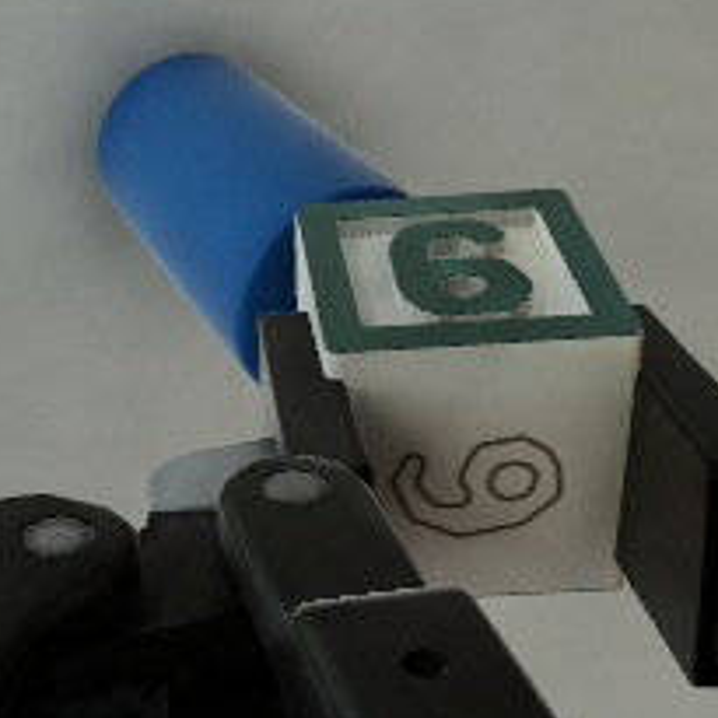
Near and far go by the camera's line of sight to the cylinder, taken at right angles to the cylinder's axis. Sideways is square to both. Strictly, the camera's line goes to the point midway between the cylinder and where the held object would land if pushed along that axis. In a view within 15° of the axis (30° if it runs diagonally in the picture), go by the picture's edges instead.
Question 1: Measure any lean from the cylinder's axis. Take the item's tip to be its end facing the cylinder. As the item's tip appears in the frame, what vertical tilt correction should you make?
Tip tilted down
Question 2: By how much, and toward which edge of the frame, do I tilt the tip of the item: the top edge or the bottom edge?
16° toward the bottom edge
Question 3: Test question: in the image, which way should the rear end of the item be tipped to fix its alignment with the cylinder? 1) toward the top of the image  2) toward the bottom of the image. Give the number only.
1
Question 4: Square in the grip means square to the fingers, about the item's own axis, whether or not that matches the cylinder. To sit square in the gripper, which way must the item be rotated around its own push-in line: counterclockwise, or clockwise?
It must be rotated clockwise, by 2 degrees.
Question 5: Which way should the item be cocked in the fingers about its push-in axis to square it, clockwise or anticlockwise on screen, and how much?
clockwise, 2°
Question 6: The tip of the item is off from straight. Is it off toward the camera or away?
away
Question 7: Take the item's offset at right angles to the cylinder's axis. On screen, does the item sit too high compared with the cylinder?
Yes
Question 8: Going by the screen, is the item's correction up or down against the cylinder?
The correction is down on the screen.
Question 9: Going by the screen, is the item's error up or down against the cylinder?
The error is up on the screen.
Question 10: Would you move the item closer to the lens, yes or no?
Yes
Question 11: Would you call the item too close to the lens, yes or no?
No
